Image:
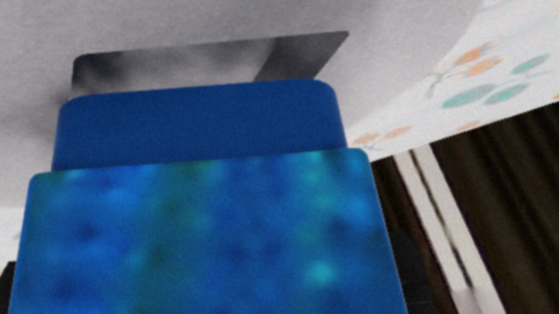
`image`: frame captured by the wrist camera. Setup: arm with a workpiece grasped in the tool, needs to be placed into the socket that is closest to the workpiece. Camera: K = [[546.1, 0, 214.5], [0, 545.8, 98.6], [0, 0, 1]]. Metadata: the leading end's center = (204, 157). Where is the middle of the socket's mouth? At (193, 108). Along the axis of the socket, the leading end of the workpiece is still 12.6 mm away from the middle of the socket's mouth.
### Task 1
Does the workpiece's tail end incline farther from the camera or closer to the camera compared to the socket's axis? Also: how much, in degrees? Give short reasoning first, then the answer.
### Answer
If it were straight, the workpiece would be seen about 72° from end-on
It's seen about 61° from end-on
Its tail end leans 72 - 61 = 11° closer to the camera, so its leading end points farther from the camera
So: closer, 11 degrees
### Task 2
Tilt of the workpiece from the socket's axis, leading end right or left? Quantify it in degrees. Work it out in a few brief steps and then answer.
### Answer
Leading end at (204, 157)
30 mm back along its center line: (210, 282)
If it were straight, that would be at (239, 283)
The difference has a component of 26.4 px left
At about 4.66 px/mm, that's 26.4 / 4.66 = 5.7 mm
Its tail end leans asin(5.7 / 30) = 11° that way, so its leading end points right
So: right, 11 degrees
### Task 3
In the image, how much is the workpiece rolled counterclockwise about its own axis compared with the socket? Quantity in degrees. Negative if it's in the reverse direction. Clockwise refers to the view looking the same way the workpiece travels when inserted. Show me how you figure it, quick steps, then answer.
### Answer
Across its leading end, its midline runs from (84, 166) to (324, 148)
Matched to the socket, that would run from (80, 148) to (315, 165)
So it's rolled about 17° counterclockwise
So: 17
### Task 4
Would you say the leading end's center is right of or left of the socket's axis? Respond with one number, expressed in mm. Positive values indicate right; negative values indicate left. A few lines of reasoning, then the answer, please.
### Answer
Leading end at (204, 157), socket at (193, 108)
Gap along the axis ≈ 12.6 mm
Pushed straight in, it lands at (191, 111)
Its miss has a component of 2.2 px left
Scale that way ≈ 4.0 px/mm
Offset = 2.2 / 4.0 = 0.6 mm
So: -0.6
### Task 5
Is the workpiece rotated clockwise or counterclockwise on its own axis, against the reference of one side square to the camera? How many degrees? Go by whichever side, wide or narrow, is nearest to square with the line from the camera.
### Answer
counterclockwise, 3 degrees
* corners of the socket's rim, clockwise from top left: (73, 54), (355, 30), (260, 140), (62, 172)
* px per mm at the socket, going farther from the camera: 1.6
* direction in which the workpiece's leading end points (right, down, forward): [-0.06, -0.81, 0.58]
